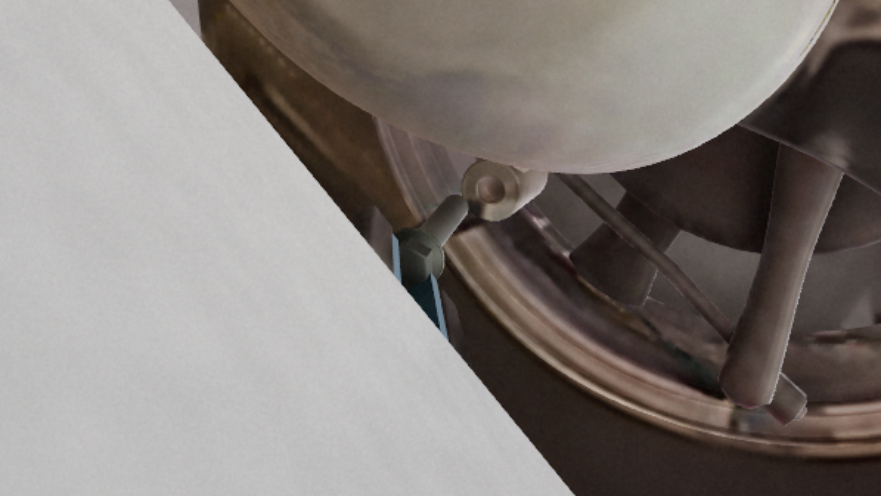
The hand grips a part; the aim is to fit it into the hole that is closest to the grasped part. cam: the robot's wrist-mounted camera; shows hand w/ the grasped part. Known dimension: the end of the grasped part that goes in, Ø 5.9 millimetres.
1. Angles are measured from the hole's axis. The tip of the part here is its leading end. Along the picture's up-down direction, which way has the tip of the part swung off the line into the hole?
Upward
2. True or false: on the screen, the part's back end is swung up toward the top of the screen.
False
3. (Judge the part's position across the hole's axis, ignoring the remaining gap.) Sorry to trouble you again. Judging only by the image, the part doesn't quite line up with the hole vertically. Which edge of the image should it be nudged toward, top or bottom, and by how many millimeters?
Top, 1.3 mm
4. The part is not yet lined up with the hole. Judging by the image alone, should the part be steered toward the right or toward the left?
Toward the right
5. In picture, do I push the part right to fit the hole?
Yes
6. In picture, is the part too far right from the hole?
No
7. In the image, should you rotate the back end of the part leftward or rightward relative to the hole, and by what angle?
Leftward, 6°
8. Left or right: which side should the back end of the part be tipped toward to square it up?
Left
